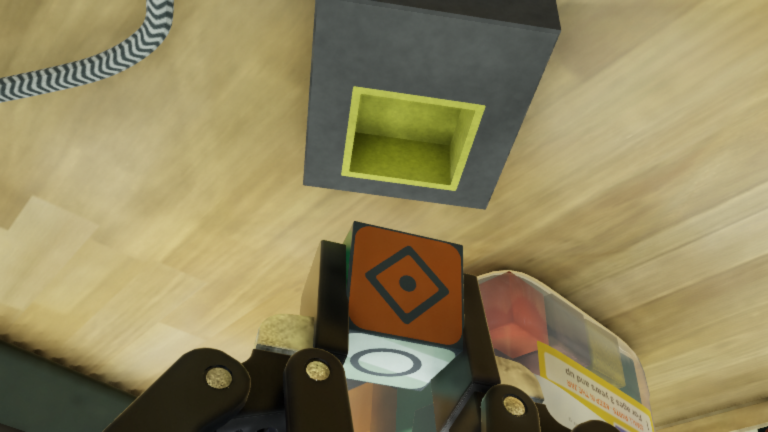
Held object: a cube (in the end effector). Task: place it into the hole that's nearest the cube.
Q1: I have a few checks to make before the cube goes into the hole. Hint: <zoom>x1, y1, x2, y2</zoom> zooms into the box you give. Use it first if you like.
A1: <zoom>200, 12, 620, 432</zoom>
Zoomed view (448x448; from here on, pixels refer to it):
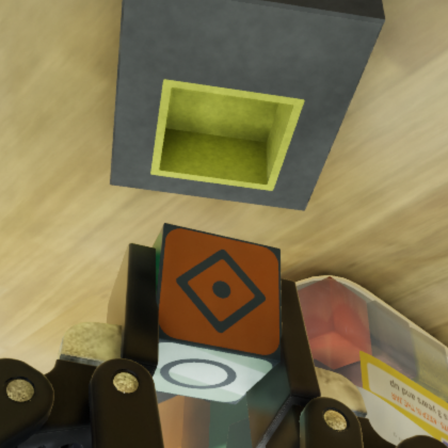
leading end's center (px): (204, 264)
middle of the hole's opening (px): (222, 139)
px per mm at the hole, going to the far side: 2.6
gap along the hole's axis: 36 mm
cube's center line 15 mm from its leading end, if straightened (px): (201, 316)
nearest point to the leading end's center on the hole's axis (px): (217, 245)
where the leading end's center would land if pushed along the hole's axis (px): (210, 160)
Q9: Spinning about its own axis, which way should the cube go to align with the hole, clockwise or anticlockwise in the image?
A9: It should go anticlockwise.
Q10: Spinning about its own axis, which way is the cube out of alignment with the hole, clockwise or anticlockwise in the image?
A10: It's out clockwise.
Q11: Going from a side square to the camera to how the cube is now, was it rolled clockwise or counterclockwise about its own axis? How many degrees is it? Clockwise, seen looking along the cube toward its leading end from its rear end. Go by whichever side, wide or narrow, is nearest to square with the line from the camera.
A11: clockwise, 17 degrees
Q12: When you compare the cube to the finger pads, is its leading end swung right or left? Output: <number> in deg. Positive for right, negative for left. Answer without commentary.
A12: -1
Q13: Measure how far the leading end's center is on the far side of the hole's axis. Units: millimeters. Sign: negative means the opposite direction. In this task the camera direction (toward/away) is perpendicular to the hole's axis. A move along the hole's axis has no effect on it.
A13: 8
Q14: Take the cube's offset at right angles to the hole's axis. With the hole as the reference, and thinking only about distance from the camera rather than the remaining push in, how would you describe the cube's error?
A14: Further from the camera than the target
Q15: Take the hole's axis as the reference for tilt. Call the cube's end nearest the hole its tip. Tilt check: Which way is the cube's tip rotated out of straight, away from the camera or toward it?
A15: The tip is rotated 3° toward the camera.
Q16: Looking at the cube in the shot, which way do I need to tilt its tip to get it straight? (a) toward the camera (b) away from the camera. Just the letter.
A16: b
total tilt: 3 degrees
